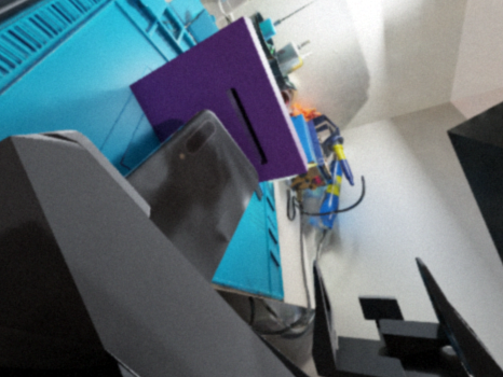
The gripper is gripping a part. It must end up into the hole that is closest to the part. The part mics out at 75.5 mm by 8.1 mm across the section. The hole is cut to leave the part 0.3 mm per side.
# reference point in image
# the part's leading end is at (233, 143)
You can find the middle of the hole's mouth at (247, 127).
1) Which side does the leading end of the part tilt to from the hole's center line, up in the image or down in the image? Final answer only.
Up
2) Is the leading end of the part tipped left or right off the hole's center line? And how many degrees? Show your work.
Leading end at (233, 143)
50 mm back along its center line: (200, 189)
If it were straight, that would be at (210, 178)
The difference has a component of 12.1 px left
At about 1.52 px/mm, that's 12.1 / 1.52 = 8.0 mm
Its back end leans asin(8.0 / 50) = 9° that way, so its leading end points right
=> Right, 9 degrees
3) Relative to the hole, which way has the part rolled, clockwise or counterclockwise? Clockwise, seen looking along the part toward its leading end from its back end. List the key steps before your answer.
Across its leading end, its midline runs from (209, 110) to (255, 173)
Matched to the hole, that would run from (213, 108) to (251, 174)
So it's rolled about 8° counterclockwise
=> Counterclockwise
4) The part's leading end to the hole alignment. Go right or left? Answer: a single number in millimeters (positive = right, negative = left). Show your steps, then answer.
Leading end at (233, 143), hole at (247, 127)
Gap along the axis ≈ 23.6 mm
Pushed straight in, it lands at (240, 132)
Its miss has a component of 6.6 px left
Scale that way ≈ 1.1 px/mm
Offset = 6.6 / 1.1 = 6.0 mm
=> +6.0
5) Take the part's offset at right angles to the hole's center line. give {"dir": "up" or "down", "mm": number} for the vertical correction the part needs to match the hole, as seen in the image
{"dir": "up", "mm": 5.4}
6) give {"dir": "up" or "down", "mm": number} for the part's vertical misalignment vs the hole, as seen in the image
{"dir": "down", "mm": 5.4}
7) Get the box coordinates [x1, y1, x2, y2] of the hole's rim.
[225, 86, 268, 165]
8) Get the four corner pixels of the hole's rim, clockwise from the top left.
(225, 90), (234, 86), (268, 163), (259, 165)
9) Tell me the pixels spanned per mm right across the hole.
1.1
